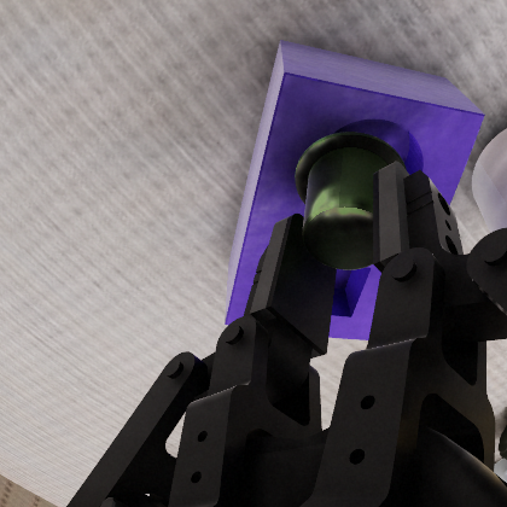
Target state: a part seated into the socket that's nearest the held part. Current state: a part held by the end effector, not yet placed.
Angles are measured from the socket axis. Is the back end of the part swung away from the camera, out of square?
Yes
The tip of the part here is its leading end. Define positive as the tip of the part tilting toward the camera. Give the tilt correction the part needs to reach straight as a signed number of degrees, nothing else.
-2
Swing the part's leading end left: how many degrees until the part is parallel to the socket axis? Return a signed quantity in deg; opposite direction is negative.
13
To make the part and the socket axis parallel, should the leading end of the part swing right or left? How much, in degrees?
left, 13 deg
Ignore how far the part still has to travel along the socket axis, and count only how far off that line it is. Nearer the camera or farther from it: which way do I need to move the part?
Farther from it.
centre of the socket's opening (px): (368, 171)
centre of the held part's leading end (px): (351, 179)
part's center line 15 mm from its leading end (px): (349, 209)
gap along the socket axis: 8.2 mm
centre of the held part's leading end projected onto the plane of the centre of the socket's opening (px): (347, 166)
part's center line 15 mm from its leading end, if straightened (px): (359, 205)
